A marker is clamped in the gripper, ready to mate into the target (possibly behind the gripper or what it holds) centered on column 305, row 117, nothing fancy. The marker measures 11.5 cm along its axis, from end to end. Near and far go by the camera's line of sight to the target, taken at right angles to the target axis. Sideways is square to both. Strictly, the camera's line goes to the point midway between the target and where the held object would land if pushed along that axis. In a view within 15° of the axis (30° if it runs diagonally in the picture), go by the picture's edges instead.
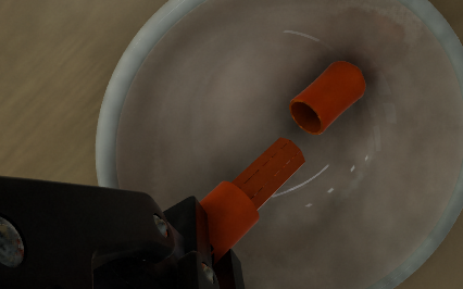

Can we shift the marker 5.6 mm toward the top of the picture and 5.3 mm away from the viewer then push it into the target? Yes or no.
Yes. It's already straight, so go ahead.
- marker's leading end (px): [290, 151]
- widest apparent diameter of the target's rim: 38 px
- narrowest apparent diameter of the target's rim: 20 px
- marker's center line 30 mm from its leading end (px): [233, 207]
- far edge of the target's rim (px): [298, 124]
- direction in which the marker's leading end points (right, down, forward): [0.64, -0.57, 0.51]
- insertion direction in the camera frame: [0.65, -0.57, 0.50]
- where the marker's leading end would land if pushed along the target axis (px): [321, 122]
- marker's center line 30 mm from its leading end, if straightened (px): [232, 206]
